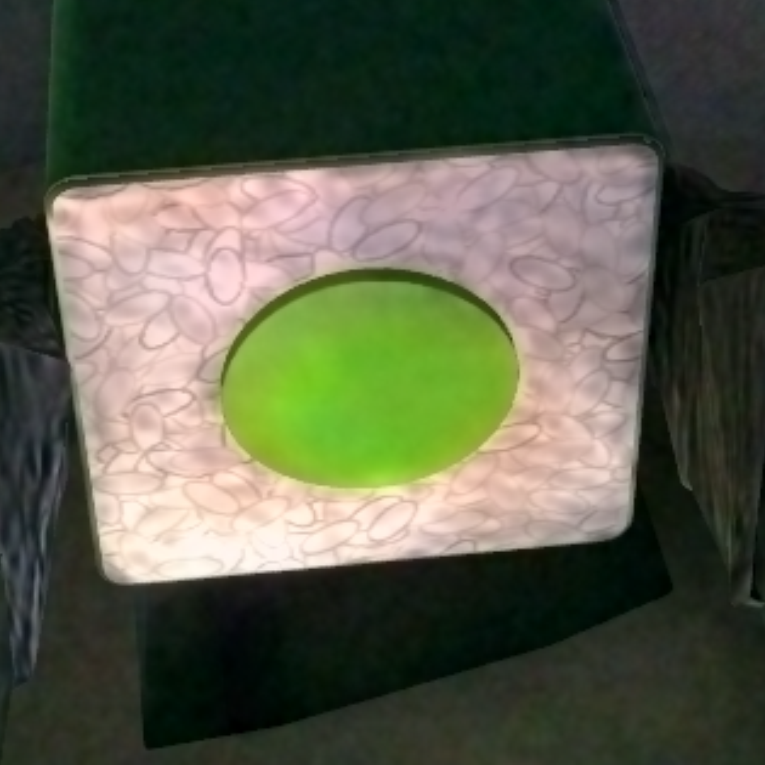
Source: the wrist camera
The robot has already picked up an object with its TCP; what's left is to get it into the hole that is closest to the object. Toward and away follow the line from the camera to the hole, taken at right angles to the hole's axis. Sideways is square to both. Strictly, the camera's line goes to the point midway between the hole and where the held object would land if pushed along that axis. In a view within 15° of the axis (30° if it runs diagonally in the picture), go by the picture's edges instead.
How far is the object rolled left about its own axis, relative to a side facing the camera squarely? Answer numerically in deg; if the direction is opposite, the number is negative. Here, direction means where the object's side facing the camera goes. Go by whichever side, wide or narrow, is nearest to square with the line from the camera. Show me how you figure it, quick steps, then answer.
Across its leading end, its midline runs from (100, 474) to (600, 429)
Square to the camera, that would run from (100, 459) to (603, 443)
So it's rolled about 4° right
Answer: -4
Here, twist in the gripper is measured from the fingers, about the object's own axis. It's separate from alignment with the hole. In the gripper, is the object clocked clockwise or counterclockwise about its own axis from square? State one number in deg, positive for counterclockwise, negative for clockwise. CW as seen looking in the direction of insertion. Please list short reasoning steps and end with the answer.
Across its leading end, its midline runs from (100, 474) to (600, 429)
Square in the fingers, that would run from (100, 469) to (601, 433)
So it's rolled about 1° counterclockwise
Answer: 1
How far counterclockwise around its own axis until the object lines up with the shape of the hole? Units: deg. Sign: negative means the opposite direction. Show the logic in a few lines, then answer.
Across its leading end, its midline runs from (100, 474) to (600, 429)
Matched to the hole, that would run from (100, 480) to (598, 422)
So it's rolled about 2° clockwise
Answer: 2
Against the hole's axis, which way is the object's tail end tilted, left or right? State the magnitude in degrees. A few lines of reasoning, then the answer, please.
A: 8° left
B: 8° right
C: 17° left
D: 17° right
Leading end at (351, 451)
30 mm back along its center line: (340, 138)
If it were straight, that would be at (215, 189)
The difference has a component of 135.5 px right
At about 15.38 px/mm, that's 135.5 / 15.38 = 8.8 mm
Its tail end leans asin(8.8 / 30) = 17° that way, so its leading end points left
Answer: D
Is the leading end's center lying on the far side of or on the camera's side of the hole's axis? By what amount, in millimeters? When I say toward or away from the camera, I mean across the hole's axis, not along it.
far side, 1.2 mm
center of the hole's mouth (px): (379, 538)
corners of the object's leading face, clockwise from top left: (99, 369), (573, 327), (630, 542), (101, 590)
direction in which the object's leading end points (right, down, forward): [0.04, 0.79, 0.61]
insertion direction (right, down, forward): [0.31, 0.68, 0.66]
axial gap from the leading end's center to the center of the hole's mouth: 9.4 mm
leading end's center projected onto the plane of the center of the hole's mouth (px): (387, 520)
